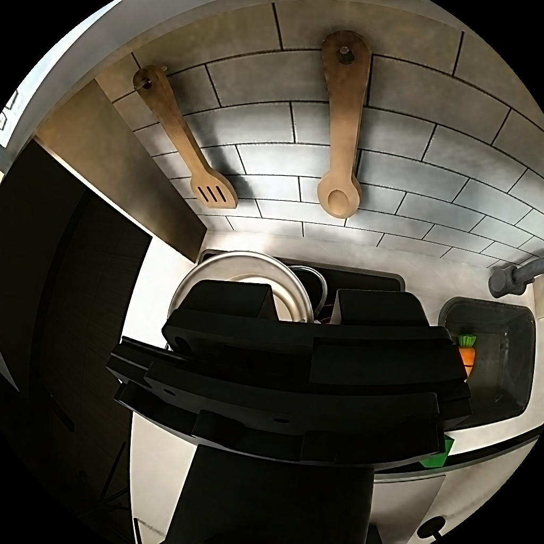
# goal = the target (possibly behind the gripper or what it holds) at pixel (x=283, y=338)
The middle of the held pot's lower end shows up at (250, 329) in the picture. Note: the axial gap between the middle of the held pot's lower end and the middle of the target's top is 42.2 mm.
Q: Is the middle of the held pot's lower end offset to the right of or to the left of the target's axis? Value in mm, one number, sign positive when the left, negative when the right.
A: 28.2

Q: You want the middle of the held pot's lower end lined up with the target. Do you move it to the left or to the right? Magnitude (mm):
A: Right, 28.2 mm

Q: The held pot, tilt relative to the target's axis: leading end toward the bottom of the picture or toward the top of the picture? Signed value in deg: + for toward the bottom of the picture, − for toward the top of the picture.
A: -1

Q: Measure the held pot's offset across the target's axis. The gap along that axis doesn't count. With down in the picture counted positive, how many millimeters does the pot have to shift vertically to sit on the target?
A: 6.6 mm
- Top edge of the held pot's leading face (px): (251, 281)
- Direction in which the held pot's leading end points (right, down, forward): [0.17, 0.33, 0.93]
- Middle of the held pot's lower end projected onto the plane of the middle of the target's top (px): (259, 332)
